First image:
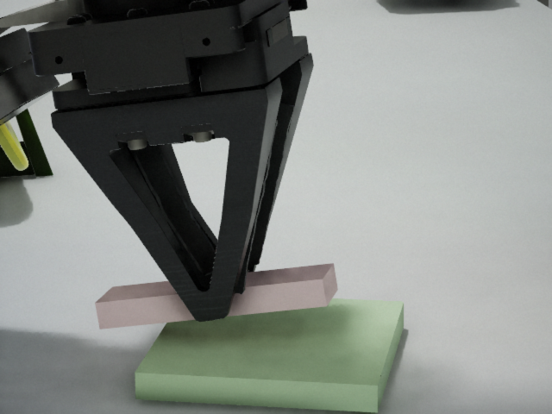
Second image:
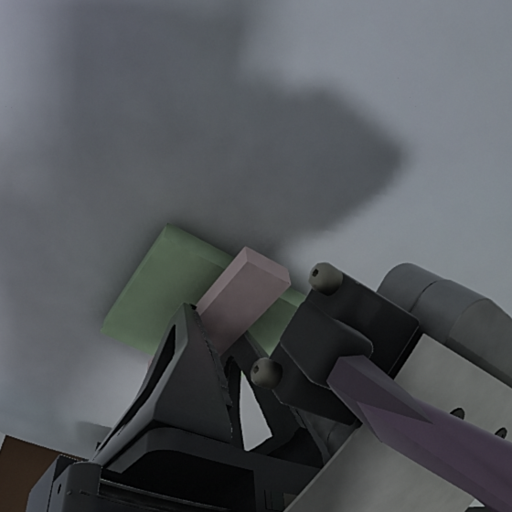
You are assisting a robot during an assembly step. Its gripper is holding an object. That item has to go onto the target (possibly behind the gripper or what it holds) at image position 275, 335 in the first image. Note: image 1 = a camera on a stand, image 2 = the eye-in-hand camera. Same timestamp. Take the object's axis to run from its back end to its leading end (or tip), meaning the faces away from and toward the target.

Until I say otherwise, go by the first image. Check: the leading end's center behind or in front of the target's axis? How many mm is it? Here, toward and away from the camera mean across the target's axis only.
0.6 mm in front
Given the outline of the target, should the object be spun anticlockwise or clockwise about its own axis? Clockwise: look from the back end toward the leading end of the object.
anticlockwise
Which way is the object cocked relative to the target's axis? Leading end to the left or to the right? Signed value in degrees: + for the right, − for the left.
8
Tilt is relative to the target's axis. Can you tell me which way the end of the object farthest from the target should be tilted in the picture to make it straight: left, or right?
Right
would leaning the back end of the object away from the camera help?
no
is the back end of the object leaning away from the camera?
yes
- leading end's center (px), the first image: (218, 309)
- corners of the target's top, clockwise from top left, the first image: (185, 291), (405, 301), (379, 386), (133, 372)
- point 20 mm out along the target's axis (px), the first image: (275, 277)
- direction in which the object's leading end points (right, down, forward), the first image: [0.16, 0.97, 0.20]
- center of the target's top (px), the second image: (201, 327)
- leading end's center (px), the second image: (210, 320)
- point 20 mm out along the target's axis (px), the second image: (194, 363)
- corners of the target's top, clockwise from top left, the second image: (162, 236), (322, 318), (228, 388), (98, 332)
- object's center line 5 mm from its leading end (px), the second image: (211, 329)
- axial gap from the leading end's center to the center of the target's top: 9.5 mm
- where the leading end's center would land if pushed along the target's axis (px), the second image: (213, 303)
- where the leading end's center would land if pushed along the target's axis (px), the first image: (219, 336)
